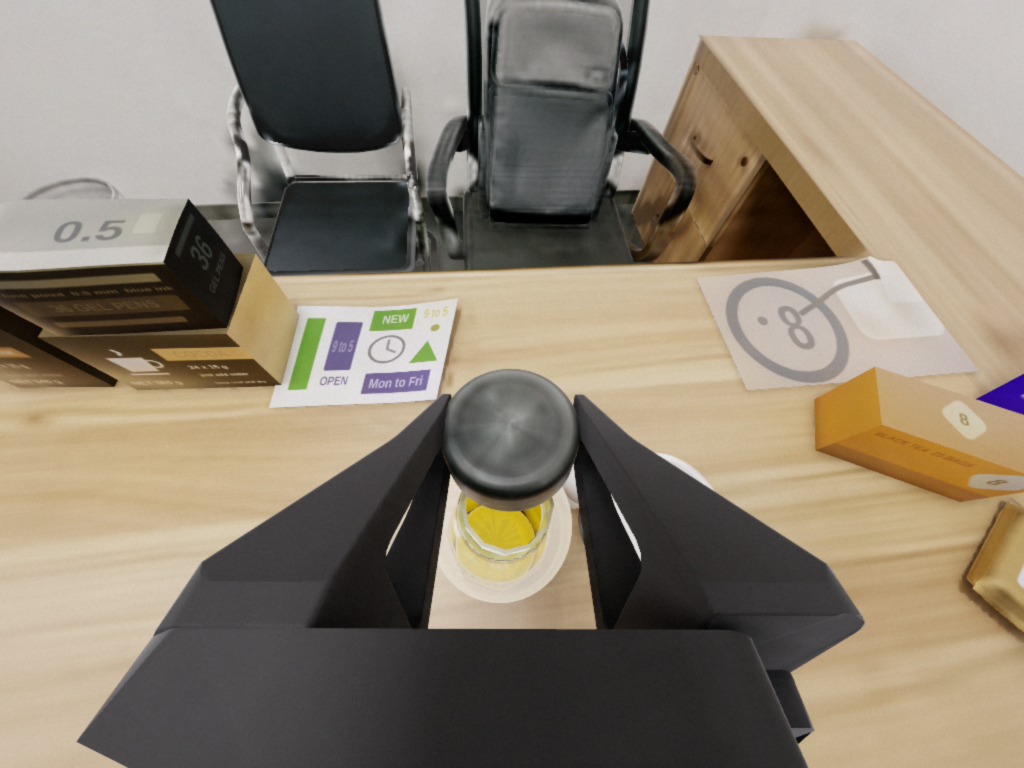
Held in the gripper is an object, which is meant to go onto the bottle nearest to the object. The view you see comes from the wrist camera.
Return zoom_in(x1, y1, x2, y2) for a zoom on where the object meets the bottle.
zoom_in(370, 310, 640, 580)
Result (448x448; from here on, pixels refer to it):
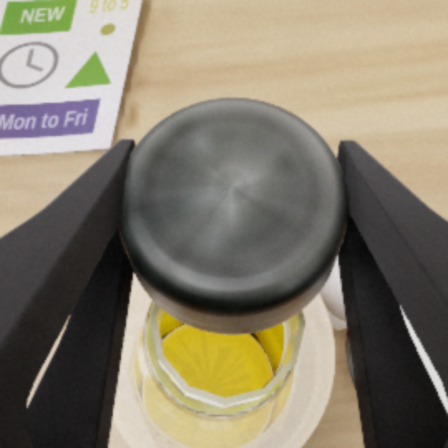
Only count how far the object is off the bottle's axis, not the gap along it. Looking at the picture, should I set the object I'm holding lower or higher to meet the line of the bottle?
lower
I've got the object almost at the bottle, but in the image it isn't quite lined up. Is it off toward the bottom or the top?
top
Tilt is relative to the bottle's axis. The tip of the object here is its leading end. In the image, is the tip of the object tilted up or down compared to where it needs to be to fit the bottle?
down
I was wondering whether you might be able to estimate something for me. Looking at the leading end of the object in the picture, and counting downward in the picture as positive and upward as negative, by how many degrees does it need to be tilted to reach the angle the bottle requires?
-4°
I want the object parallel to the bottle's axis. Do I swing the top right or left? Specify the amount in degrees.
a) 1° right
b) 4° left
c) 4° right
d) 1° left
c
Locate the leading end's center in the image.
(233,226)
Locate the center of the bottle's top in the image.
(228,319)
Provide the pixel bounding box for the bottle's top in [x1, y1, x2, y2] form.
[151, 244, 304, 403]
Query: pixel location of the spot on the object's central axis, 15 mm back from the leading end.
(232,194)
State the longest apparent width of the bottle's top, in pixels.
160 px
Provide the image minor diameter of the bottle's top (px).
153 px
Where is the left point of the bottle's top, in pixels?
(150,318)
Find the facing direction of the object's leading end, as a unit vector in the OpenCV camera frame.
[0.01, 0.52, 0.85]
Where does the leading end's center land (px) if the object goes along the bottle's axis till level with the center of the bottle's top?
(226,264)
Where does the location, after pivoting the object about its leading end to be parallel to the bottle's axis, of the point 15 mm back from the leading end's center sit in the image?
(237,199)
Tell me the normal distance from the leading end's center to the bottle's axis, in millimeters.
13 mm
